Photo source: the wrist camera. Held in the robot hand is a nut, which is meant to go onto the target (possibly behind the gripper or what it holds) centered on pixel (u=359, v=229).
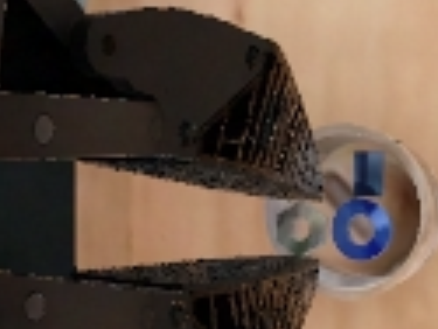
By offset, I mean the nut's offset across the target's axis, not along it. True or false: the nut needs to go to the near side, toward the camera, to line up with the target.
True
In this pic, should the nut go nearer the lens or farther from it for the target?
Nearer
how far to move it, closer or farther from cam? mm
closer, 9 mm
